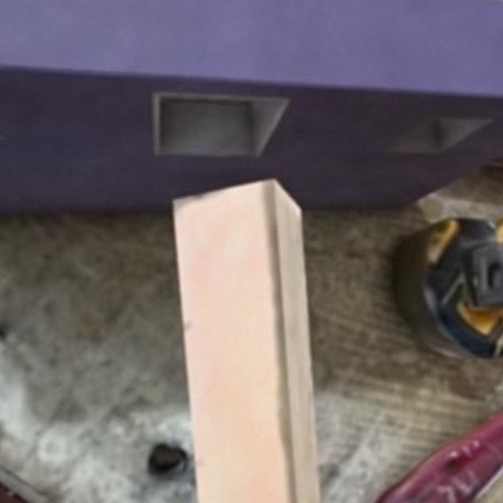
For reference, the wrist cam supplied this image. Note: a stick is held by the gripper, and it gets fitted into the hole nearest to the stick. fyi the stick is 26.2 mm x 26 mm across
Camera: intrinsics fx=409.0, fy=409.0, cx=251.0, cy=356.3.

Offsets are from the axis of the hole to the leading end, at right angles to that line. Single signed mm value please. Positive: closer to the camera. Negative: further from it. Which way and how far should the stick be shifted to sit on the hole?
-10.0

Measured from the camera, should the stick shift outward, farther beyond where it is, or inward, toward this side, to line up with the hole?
Outward

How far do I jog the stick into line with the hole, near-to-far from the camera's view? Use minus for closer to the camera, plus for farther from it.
+10.0 mm

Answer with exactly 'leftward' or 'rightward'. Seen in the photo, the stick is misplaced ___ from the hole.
rightward
